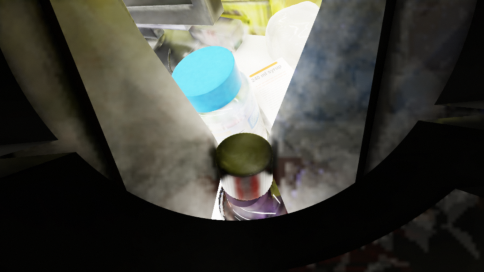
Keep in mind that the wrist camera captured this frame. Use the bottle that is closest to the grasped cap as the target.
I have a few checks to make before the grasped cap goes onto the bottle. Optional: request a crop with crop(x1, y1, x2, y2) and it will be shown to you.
crop(190, 130, 290, 230)
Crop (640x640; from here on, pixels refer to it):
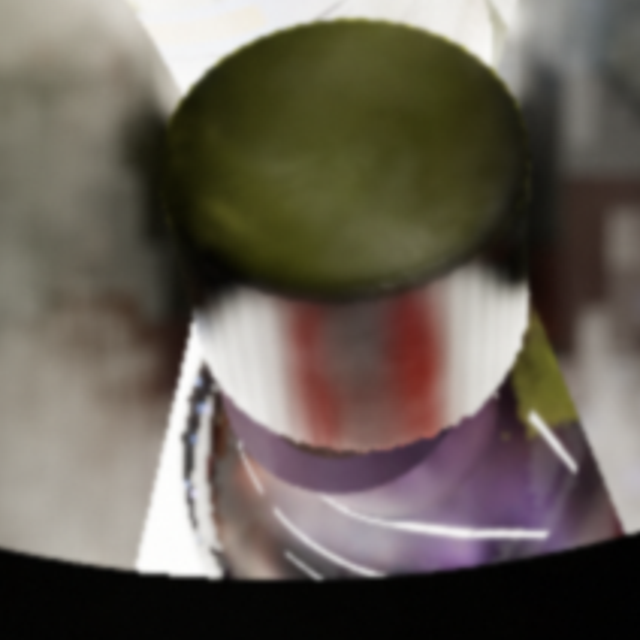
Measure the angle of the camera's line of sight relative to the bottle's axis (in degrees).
21°
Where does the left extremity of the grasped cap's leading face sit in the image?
(198, 296)
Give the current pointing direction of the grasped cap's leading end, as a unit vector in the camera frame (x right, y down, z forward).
[0.08, 0.71, 0.70]
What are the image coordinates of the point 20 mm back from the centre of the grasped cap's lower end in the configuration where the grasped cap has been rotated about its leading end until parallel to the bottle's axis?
(288, 211)
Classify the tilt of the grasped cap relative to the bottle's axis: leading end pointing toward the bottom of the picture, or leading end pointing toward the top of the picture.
Down
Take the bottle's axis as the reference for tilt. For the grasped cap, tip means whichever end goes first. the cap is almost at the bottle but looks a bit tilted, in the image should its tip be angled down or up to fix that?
its tip should be angled up.
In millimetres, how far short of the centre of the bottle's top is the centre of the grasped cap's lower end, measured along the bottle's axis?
6.7 mm
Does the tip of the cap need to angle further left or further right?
Further right
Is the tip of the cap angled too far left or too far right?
Too far left
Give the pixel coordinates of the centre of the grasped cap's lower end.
(360, 299)
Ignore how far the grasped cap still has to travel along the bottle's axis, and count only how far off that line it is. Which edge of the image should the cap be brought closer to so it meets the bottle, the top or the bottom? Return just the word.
bottom
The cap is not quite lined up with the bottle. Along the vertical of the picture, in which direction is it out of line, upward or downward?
Upward
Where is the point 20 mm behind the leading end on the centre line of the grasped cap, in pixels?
(344, 138)
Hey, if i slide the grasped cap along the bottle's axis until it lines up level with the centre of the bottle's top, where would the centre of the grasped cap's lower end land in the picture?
(380, 322)
